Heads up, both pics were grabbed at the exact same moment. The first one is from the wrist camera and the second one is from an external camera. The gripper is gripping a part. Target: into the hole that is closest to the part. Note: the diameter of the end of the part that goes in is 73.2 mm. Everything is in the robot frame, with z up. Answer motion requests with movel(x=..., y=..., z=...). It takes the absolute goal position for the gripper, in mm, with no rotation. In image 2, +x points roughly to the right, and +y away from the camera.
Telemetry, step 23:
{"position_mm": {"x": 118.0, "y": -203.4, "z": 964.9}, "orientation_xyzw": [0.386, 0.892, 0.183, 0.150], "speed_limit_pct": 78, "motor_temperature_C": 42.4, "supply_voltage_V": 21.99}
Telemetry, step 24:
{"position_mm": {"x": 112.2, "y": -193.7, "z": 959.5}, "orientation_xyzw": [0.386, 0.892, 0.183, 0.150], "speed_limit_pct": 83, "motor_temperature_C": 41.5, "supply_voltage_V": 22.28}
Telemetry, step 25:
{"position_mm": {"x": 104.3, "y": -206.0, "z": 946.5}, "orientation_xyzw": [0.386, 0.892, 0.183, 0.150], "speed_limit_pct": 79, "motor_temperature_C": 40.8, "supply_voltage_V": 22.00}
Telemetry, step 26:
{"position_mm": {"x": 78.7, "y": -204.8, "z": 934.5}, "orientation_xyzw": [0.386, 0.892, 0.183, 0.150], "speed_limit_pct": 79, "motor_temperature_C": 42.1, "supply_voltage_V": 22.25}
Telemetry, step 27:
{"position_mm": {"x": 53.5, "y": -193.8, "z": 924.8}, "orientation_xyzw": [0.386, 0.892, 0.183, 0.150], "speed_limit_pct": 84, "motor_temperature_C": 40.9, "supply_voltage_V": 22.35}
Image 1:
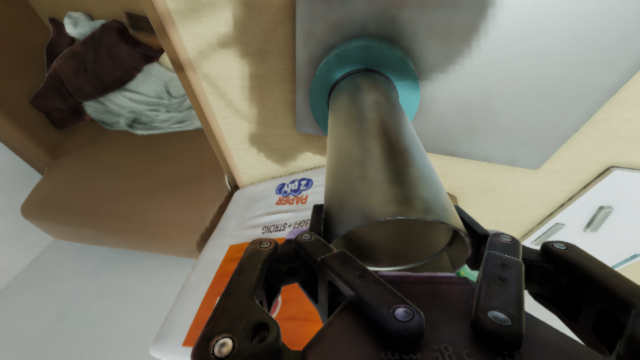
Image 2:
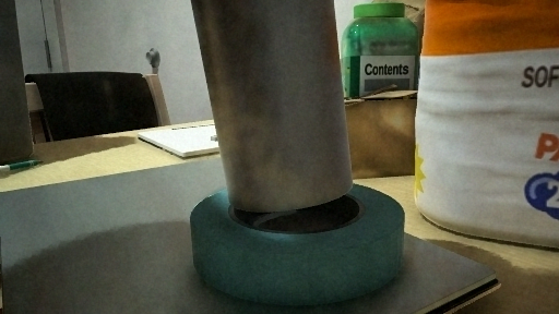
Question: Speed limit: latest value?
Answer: 84%
